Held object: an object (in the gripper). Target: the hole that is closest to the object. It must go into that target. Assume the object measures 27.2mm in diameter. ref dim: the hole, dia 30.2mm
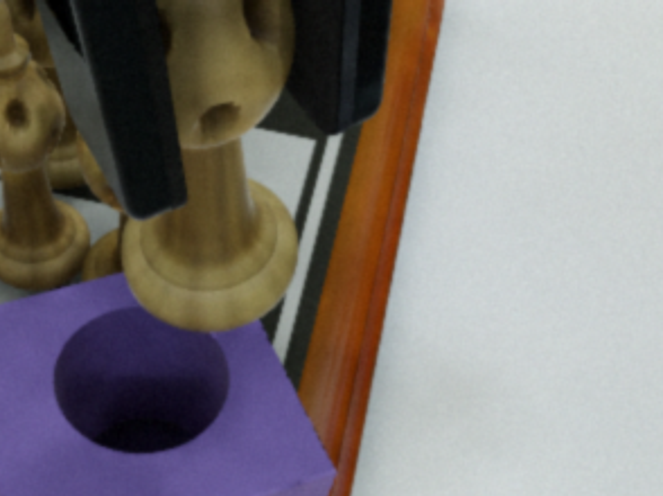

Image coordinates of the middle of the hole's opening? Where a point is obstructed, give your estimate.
[141, 376]
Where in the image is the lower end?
[210, 261]
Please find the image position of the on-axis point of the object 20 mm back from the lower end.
[204, 175]
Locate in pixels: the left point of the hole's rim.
[53, 374]
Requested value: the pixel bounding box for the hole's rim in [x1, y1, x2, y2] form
[53, 306, 229, 452]
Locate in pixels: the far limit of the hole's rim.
[144, 306]
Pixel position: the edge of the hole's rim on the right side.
[229, 377]
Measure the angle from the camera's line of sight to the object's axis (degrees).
35°
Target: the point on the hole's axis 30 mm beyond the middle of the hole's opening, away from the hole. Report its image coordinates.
[136, 257]
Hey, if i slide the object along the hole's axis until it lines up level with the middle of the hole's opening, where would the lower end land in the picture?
[204, 335]
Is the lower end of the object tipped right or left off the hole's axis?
Right
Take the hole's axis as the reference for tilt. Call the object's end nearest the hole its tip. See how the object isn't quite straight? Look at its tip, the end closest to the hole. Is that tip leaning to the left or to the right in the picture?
Right
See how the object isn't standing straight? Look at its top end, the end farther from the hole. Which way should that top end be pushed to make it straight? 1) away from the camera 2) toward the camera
1
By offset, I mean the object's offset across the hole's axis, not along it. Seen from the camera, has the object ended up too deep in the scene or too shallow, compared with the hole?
Too deep
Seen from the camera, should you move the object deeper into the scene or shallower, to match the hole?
Shallower
